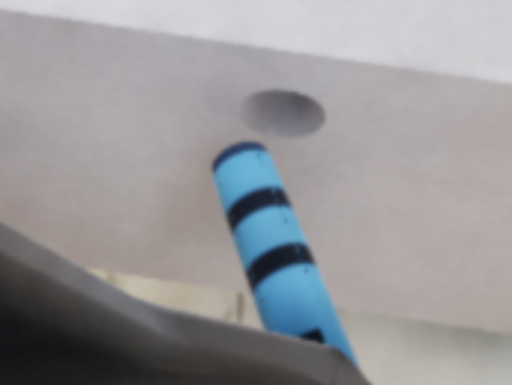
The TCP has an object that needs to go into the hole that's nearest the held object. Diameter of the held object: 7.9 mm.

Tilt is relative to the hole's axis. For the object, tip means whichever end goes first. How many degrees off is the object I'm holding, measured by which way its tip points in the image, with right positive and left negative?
-24°

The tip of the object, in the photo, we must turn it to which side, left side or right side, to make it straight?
right

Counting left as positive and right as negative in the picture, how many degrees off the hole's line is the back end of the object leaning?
-24°

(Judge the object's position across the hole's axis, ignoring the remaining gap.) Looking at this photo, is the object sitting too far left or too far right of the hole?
It's sitting too far left.

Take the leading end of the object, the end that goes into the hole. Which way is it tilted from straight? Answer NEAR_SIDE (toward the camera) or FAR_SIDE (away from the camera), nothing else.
FAR_SIDE

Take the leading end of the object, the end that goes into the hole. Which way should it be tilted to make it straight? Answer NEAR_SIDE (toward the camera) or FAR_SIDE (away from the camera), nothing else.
NEAR_SIDE

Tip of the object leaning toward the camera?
No
